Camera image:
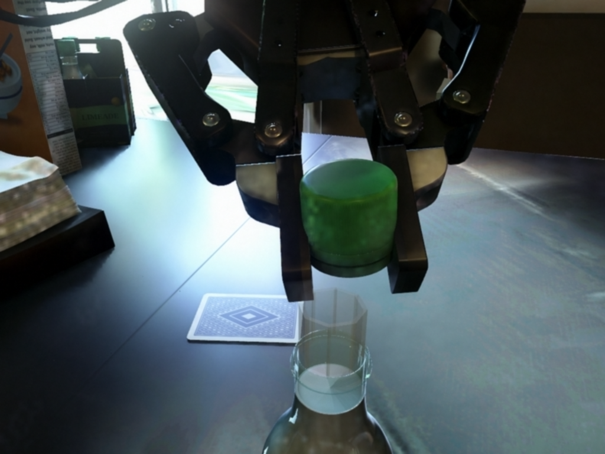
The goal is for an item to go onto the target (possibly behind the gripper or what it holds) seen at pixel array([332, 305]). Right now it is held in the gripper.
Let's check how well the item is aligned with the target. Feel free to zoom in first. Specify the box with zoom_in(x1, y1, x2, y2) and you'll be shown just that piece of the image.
zoom_in(200, 110, 460, 370)
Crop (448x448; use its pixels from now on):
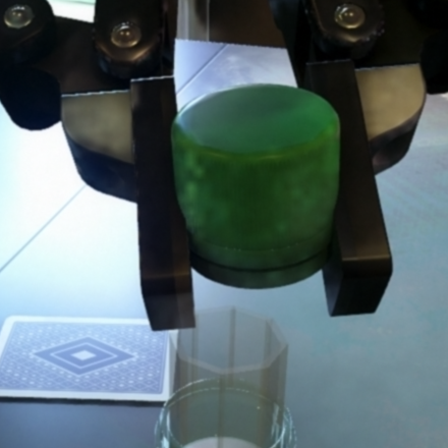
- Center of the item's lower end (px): (257, 242)
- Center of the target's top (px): (228, 337)
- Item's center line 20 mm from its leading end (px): (254, 133)
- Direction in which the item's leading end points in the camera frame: [0.08, 0.84, 0.54]
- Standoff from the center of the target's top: 19.3 mm
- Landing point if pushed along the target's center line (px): (253, 340)
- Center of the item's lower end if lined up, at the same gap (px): (231, 239)
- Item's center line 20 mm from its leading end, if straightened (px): (262, 127)

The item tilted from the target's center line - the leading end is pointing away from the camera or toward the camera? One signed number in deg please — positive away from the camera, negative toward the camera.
6

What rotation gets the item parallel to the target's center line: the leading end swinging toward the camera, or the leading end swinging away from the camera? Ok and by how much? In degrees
Toward, 6 deg

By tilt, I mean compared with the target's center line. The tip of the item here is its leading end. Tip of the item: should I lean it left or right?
Left.
